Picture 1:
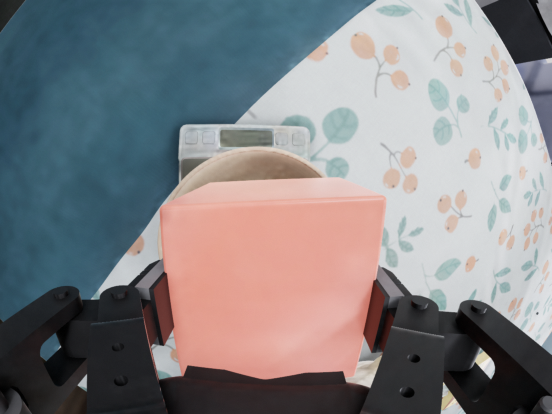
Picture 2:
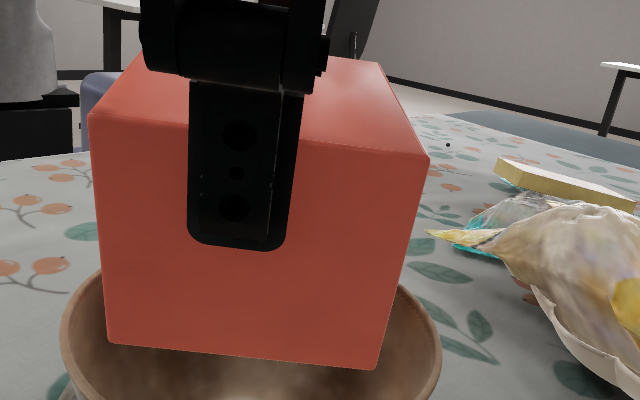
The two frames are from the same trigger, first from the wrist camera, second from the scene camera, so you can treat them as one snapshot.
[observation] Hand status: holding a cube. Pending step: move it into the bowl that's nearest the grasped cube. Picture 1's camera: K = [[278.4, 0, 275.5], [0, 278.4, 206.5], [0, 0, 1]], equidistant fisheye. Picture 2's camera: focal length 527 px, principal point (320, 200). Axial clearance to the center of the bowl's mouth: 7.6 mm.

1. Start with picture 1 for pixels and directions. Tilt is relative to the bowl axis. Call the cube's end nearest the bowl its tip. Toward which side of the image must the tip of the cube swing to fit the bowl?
Left

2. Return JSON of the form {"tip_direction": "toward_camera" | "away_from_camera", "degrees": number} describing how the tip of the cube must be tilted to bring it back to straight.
{"tip_direction": "toward_camera", "degrees": 4}

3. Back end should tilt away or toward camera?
away

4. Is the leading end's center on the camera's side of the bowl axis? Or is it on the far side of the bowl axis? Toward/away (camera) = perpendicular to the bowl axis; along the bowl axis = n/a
Camera's side

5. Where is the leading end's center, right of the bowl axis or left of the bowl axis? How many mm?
Right, 9.2 mm

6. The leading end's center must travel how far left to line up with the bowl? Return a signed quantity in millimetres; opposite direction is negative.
9.2

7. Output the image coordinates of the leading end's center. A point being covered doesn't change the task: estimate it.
(272, 245)

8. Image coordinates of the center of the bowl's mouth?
(256, 249)

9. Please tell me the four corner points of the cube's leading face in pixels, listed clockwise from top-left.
(208, 173), (340, 177), (328, 306), (212, 302)

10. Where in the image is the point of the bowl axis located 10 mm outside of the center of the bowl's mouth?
(258, 255)

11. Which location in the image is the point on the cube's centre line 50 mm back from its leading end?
(270, 287)

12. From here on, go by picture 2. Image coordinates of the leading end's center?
(250, 276)

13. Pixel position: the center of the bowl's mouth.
(259, 311)

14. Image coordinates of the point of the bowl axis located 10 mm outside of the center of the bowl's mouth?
(262, 284)

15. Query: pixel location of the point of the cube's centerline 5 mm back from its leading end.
(251, 264)

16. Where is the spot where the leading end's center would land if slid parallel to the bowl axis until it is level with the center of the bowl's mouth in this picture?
(248, 296)

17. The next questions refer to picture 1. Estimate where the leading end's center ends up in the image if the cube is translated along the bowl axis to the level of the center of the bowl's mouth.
(270, 241)
